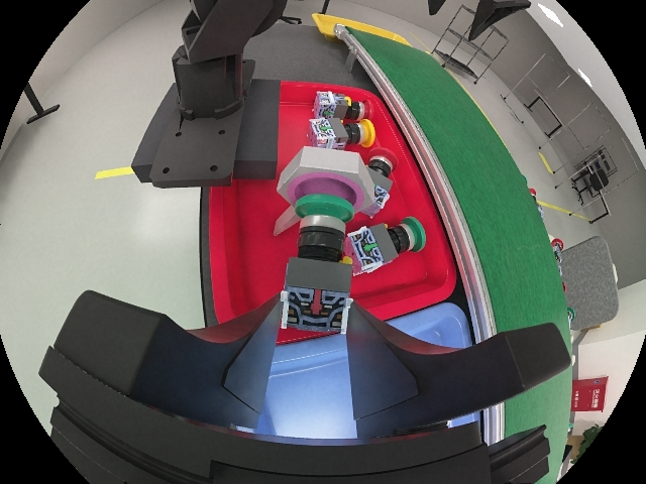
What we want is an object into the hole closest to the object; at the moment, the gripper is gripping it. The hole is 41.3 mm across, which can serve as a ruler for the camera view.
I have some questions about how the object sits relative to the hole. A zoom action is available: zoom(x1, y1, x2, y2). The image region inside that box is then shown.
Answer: zoom(230, 130, 450, 350)
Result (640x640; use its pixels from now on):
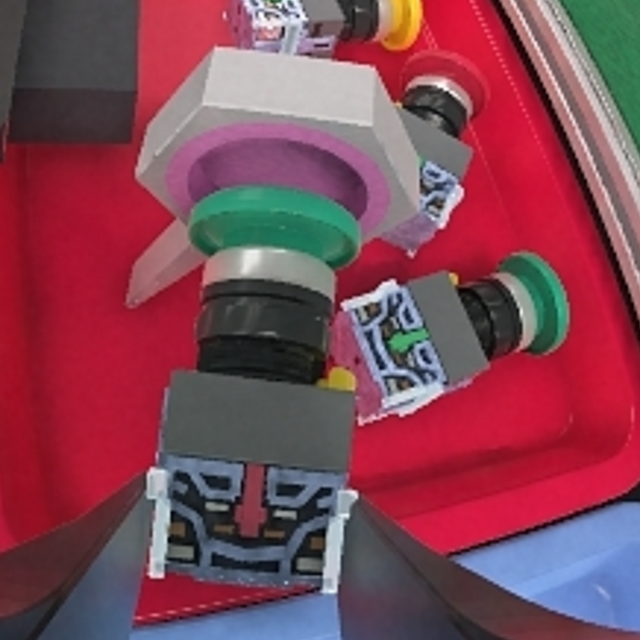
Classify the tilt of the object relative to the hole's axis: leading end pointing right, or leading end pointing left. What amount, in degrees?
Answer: left, 1 degree
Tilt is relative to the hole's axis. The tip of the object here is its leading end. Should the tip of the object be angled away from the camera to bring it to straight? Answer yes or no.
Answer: yes
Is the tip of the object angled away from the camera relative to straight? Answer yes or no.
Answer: no
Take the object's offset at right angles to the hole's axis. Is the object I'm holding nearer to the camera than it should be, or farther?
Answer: It's farther than it should be.
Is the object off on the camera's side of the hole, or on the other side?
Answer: the other side
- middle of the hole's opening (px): (277, 195)
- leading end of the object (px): (276, 214)
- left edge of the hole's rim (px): (186, 184)
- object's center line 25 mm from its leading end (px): (265, 319)
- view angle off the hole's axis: 56 degrees
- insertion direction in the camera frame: [0.11, -0.92, 0.39]
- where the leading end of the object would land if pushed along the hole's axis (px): (278, 203)
